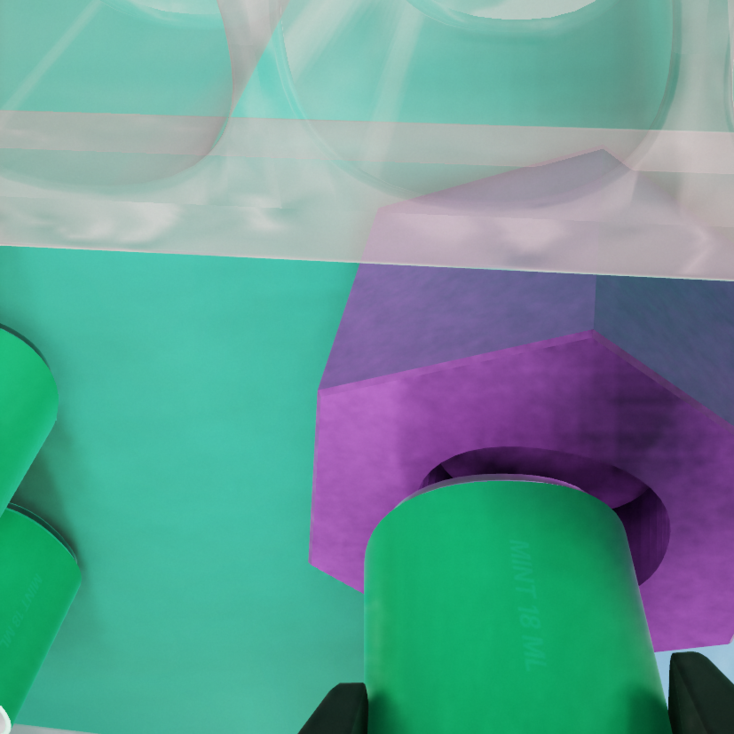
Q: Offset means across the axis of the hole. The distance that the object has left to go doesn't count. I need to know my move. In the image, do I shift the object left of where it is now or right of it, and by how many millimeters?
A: Right of it, 5.7 mm

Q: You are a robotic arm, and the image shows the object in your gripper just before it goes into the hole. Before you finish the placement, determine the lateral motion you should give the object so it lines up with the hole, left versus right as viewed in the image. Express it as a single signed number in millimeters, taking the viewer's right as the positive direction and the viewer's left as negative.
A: +5.7 mm

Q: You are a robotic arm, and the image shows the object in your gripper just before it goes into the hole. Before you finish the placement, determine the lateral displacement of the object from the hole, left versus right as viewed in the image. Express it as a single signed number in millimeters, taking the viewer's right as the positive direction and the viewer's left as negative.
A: -5.7 mm

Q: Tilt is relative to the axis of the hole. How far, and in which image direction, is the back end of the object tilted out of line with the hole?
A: 11° to the right

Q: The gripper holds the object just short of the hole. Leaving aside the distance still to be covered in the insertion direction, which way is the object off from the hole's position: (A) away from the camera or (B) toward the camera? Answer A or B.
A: B

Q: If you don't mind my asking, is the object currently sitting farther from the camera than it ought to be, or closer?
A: closer

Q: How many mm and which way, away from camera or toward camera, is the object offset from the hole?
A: 2.8 mm toward the camera.
